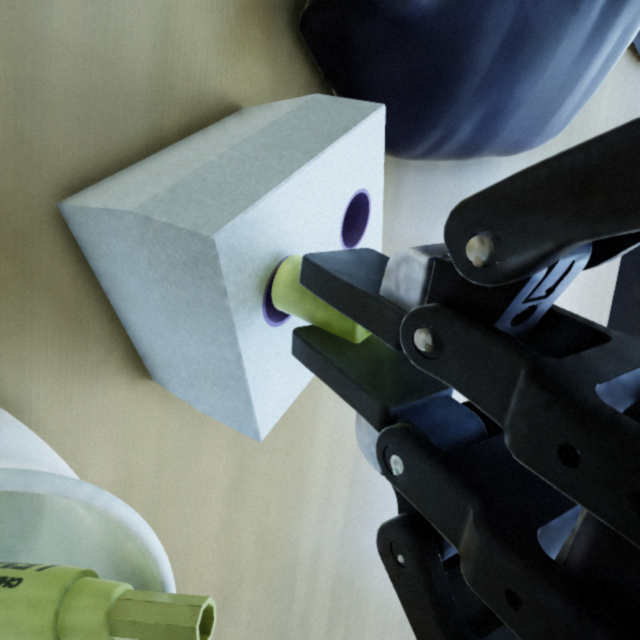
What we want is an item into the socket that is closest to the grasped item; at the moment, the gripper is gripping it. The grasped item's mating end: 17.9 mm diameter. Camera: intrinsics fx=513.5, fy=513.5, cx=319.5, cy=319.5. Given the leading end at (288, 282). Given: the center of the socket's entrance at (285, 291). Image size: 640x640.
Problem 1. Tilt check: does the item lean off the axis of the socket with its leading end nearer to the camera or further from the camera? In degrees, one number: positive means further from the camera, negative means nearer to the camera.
0
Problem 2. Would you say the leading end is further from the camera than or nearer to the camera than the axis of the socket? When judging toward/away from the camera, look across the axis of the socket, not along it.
Nearer
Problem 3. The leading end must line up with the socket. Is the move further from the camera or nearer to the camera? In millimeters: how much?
6 mm further
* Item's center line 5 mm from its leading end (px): (304, 287)
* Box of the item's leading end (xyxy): [271, 253, 305, 310]
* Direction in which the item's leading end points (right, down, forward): [-0.84, -0.33, 0.43]
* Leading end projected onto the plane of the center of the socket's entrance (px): (278, 278)
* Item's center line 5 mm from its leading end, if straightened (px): (304, 287)
